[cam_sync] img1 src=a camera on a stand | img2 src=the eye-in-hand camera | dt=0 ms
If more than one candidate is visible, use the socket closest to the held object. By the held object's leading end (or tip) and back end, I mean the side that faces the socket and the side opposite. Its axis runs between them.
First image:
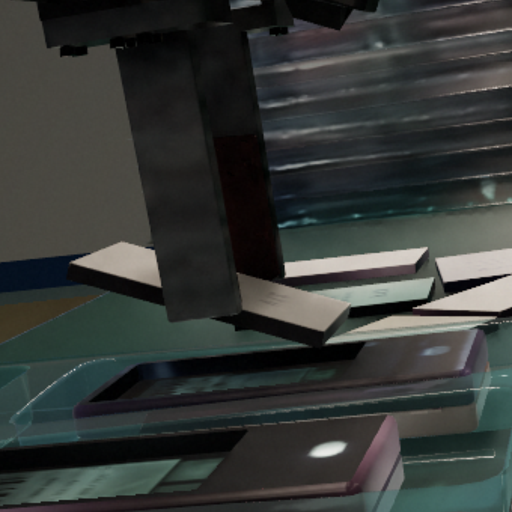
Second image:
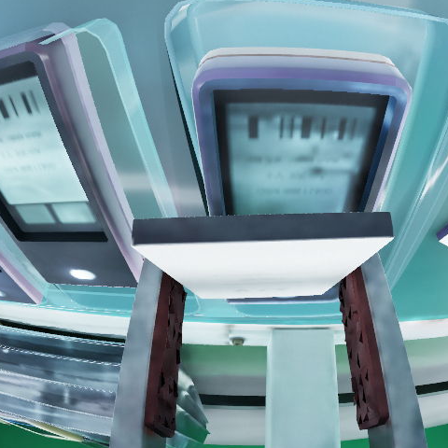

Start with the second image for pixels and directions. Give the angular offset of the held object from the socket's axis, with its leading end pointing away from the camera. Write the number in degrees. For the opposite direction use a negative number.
-21.2

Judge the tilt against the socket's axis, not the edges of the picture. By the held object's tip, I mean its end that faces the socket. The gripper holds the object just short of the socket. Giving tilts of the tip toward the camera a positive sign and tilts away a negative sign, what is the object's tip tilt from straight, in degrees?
+21.2°

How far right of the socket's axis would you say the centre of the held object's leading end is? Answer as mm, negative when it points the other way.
-10.2

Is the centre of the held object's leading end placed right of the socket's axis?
no

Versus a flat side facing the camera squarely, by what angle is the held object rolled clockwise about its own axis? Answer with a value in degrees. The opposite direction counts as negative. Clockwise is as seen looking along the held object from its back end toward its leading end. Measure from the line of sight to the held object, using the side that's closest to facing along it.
+0.7
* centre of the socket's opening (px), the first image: (232, 371)
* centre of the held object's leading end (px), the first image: (213, 300)
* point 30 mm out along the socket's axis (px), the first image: (215, 263)
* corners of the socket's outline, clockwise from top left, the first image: (85, 403), (137, 364), (368, 341), (341, 378)
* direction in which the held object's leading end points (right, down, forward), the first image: [-0.23, 0.94, 0.24]
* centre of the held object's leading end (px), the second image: (261, 262)
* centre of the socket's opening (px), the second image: (296, 197)
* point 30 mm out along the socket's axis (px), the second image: (305, 289)
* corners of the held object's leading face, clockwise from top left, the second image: (132, 218), (390, 211), (321, 281), (201, 285)
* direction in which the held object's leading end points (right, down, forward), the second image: [-0.04, -0.95, 0.30]
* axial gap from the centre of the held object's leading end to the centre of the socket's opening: 21.8 mm
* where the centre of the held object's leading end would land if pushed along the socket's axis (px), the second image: (260, 199)
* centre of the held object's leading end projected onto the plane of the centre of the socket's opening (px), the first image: (225, 379)
